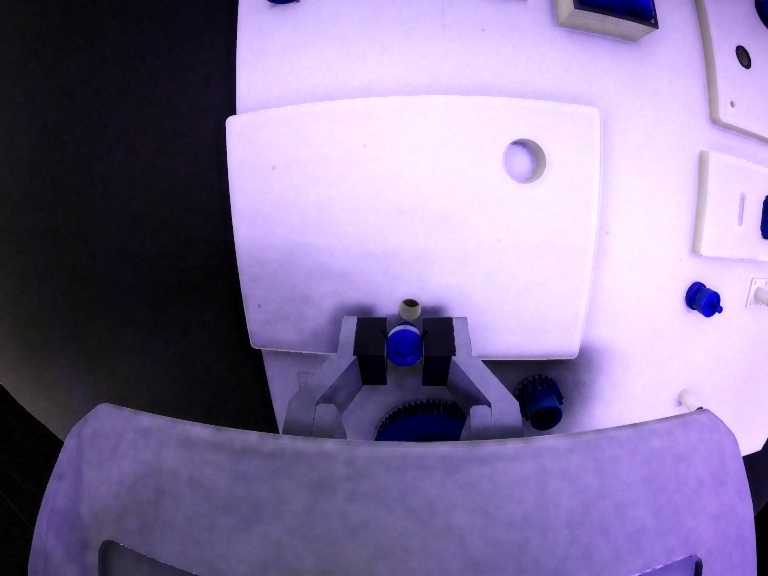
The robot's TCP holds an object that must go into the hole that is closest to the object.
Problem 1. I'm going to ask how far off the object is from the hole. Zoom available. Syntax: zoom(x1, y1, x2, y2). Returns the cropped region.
zoom(350, 260, 490, 400)
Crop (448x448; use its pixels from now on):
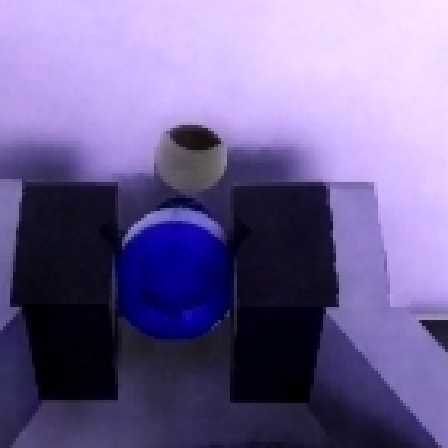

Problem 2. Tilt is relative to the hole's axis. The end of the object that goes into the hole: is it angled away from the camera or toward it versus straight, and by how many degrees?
Away from the camera, 15°

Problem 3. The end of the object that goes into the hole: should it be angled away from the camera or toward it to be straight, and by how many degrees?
Toward the camera, 15°
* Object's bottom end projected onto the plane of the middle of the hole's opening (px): (183, 221)
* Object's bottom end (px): (181, 228)

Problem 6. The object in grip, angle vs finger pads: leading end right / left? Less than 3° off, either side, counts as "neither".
neither
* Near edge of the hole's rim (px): (196, 125)

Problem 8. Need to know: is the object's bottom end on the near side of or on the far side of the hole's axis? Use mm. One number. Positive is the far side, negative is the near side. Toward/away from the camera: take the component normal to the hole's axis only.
9

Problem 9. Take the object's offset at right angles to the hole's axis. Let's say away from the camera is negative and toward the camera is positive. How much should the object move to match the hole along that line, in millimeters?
+9 mm
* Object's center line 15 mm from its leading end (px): (179, 253)
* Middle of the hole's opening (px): (190, 158)
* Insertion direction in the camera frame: [0.13, -0.32, 0.94]
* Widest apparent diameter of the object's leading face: 65 px
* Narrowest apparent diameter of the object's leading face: 63 px
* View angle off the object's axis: 11°
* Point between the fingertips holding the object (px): (176, 210)
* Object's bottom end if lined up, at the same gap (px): (189, 165)
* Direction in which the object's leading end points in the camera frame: [0.08, -0.07, 0.99]
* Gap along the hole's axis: 2 mm
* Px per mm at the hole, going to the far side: 7.4
